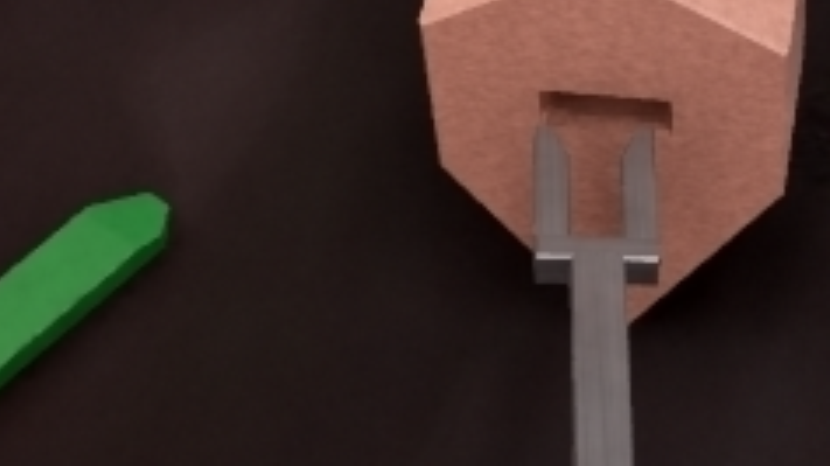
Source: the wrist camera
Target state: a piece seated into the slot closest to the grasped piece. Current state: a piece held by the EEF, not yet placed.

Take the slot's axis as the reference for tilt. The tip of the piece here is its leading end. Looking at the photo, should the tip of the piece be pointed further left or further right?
It should be pointed further right.

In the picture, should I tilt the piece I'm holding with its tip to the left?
No

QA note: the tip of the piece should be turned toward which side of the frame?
Right

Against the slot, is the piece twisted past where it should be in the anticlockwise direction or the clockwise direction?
clockwise

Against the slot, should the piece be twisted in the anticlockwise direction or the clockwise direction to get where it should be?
anticlockwise

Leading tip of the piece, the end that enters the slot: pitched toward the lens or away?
Away

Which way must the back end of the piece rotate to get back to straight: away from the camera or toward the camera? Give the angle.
Away from the camera, 8°

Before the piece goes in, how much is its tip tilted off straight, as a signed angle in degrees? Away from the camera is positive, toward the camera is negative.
+8°

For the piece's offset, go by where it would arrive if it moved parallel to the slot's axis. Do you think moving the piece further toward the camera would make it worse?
Yes

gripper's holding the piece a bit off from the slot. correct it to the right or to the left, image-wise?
to the right
